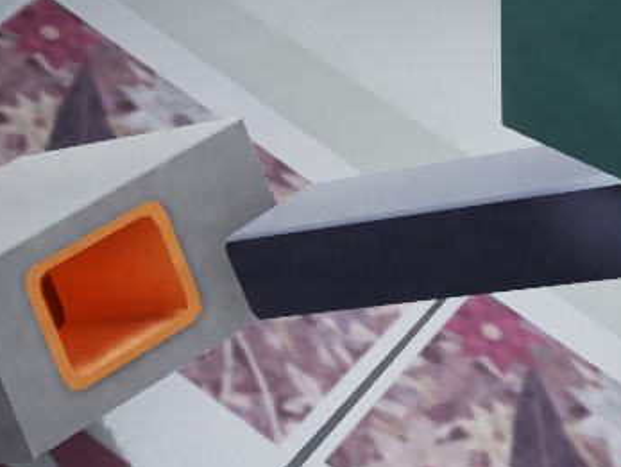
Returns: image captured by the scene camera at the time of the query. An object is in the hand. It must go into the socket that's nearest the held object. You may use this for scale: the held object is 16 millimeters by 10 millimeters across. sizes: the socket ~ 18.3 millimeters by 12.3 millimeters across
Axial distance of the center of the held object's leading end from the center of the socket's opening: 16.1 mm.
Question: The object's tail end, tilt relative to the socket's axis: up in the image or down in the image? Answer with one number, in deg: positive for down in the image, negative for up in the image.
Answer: 0

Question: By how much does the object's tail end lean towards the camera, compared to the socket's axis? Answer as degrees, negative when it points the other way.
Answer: -1

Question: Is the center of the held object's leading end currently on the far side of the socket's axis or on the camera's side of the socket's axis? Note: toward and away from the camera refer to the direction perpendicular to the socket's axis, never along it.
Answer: far side

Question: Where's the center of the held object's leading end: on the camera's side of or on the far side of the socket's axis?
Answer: far side

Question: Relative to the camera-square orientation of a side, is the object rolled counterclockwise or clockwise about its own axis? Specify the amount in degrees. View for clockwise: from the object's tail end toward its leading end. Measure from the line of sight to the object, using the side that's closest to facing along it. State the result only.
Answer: 20° counterclockwise

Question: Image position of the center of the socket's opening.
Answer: (115, 294)

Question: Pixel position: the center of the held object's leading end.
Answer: (283, 251)

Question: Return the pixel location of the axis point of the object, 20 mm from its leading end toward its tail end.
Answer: (413, 233)

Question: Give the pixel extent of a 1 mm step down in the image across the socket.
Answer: 9.1

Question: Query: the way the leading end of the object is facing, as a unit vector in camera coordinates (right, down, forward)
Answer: [-0.58, 0.13, 0.80]

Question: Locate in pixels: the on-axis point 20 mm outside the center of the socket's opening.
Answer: (232, 280)

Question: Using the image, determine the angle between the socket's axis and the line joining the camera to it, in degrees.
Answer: 38

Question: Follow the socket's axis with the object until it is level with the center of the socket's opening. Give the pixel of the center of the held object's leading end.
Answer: (188, 263)

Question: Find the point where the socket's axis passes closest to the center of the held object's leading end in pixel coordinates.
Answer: (208, 283)
